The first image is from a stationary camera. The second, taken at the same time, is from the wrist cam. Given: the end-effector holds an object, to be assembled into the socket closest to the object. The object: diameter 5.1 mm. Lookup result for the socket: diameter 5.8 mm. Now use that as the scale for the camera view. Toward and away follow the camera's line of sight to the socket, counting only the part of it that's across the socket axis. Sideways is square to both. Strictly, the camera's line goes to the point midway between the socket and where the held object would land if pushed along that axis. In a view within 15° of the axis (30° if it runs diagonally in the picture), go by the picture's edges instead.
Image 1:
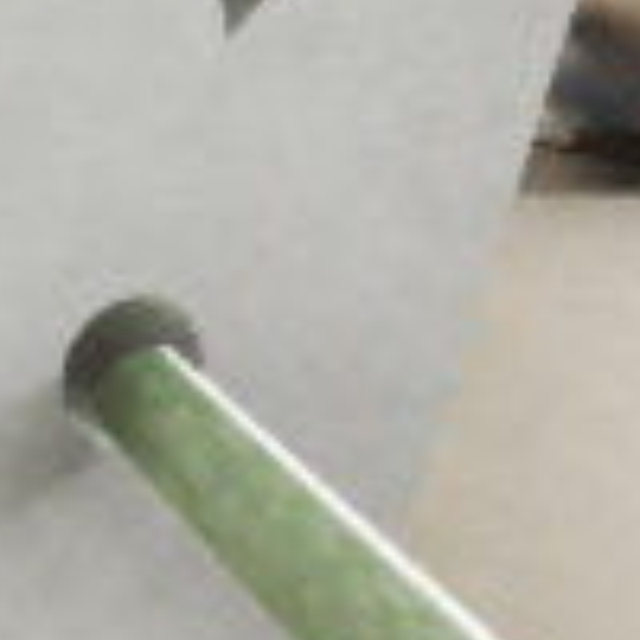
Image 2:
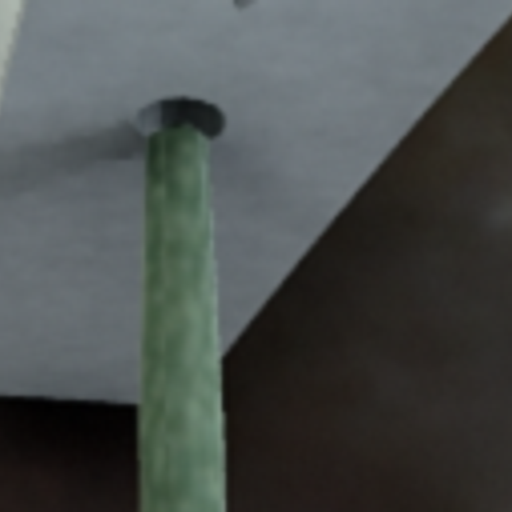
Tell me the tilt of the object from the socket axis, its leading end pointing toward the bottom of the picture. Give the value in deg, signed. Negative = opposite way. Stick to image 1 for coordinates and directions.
-7

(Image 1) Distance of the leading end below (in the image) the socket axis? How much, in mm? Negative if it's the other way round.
0.4

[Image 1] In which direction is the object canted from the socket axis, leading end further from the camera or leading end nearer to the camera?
nearer

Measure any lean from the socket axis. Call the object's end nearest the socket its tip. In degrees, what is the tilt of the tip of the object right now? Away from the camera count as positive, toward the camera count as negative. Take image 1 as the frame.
-7°
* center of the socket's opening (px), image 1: (132, 371)
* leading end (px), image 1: (129, 382)
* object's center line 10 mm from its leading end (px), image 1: (261, 515)
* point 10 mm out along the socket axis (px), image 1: (264, 463)
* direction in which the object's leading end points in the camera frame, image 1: [-0.39, -0.55, 0.74]
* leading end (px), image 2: (176, 127)
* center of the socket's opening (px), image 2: (180, 122)
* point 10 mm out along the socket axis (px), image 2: (179, 249)
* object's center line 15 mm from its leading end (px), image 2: (179, 337)
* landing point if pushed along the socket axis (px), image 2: (176, 124)
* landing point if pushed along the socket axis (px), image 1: (125, 380)
